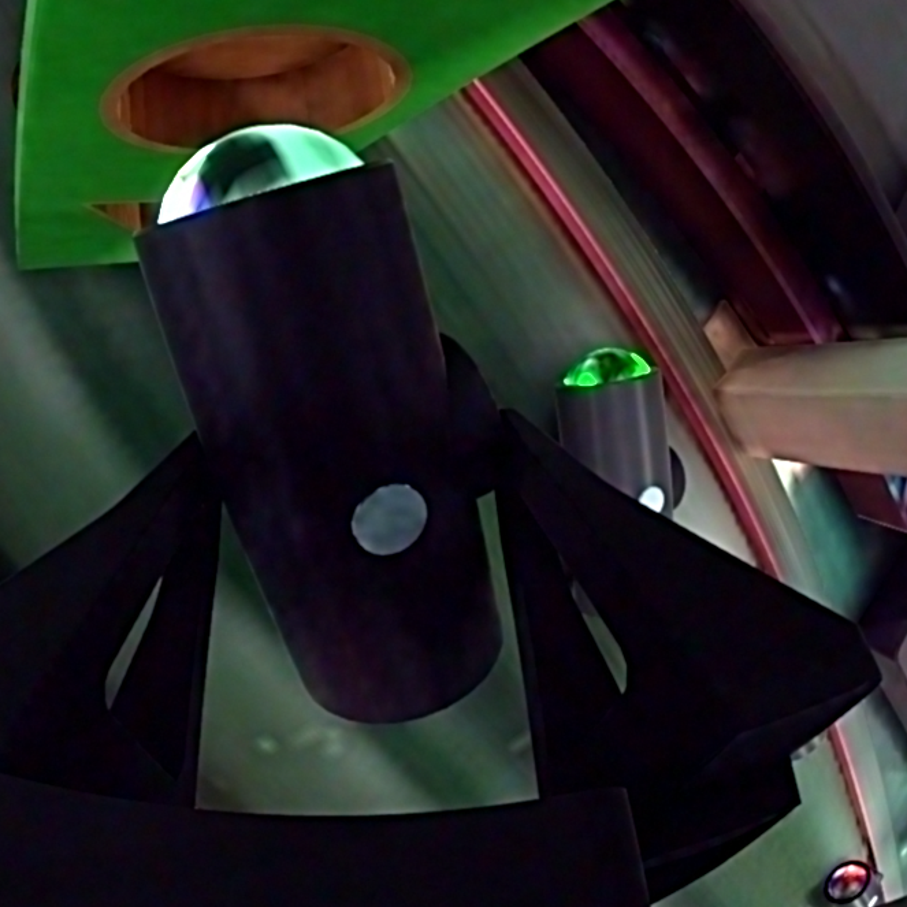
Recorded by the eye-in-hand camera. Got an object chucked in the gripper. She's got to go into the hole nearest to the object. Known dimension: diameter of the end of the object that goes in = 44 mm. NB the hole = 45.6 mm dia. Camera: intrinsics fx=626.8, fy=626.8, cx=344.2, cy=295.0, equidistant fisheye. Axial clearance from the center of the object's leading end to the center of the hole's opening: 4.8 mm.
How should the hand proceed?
Swing the object's rear end 9.1 degrees to the left and 14.3 degrees toward the viewer, pivoting on its leading end. Shift the object 2.6 mm to the right. Then push it straight in.
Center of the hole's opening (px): [256, 102]
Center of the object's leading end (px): [243, 131]
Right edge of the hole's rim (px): [392, 90]
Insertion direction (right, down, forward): [-0.14, -0.99, 0.07]
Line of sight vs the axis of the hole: 67.2 degrees
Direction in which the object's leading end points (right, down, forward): [-0.26, -0.95, -0.19]
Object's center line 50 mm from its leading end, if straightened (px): [284, 444]
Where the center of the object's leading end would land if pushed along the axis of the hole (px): [241, 104]
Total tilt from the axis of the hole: 16.9 degrees
